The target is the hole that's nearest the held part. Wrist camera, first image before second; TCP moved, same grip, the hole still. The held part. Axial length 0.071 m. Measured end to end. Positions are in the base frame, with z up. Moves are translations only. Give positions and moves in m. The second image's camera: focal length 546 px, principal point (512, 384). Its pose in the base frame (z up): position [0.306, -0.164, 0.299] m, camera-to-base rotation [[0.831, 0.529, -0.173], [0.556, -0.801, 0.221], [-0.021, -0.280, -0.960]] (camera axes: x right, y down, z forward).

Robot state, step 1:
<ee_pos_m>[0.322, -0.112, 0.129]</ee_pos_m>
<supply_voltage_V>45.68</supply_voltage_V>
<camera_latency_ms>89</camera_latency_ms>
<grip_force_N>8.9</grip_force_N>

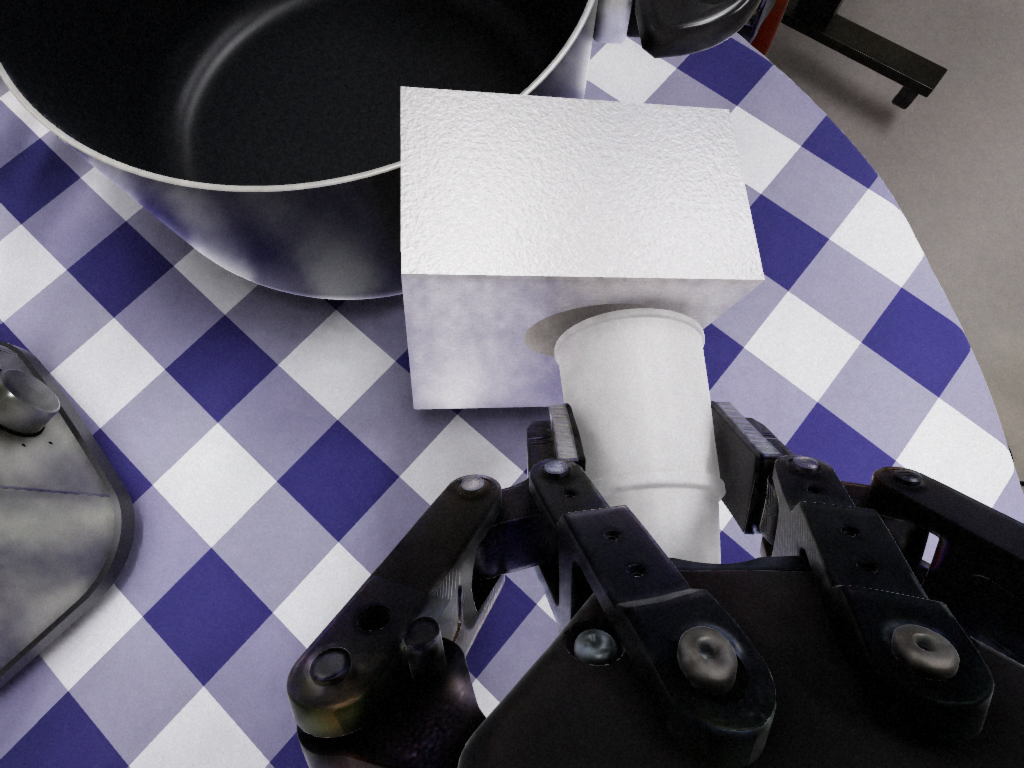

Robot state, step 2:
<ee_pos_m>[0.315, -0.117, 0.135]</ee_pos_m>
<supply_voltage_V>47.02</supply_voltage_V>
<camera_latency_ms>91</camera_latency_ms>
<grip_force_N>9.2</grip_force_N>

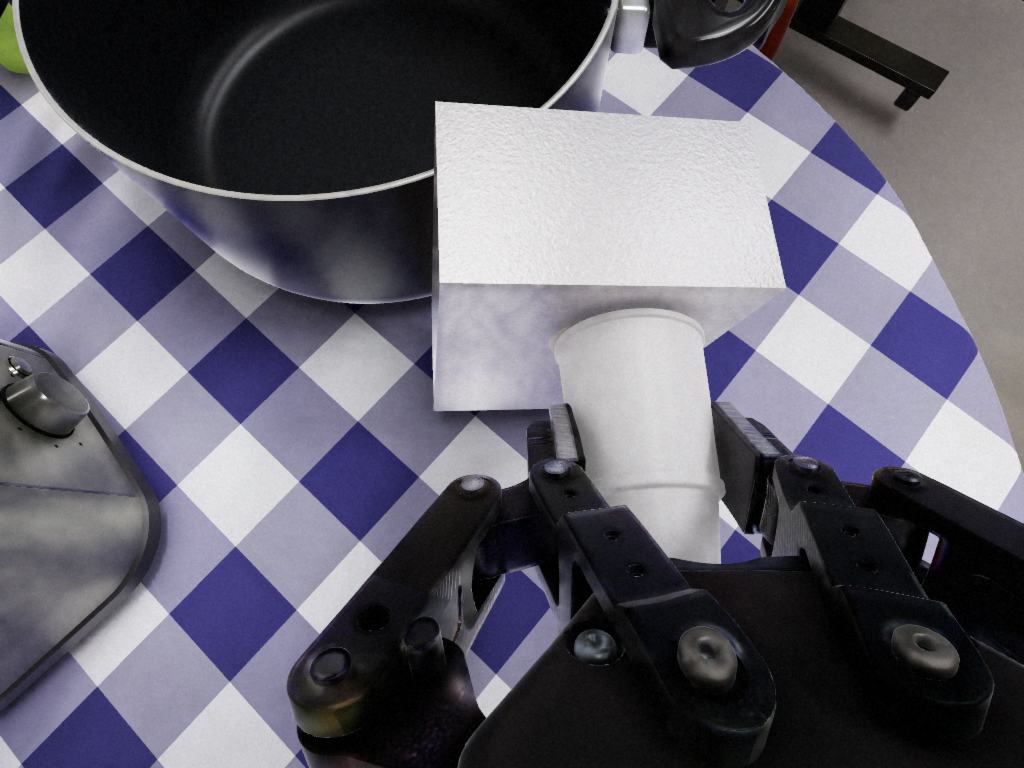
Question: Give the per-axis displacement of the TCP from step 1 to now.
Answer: [-0.007, -0.005, 0.006]
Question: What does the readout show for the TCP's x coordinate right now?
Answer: 0.315 m
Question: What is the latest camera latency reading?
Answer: 91 ms
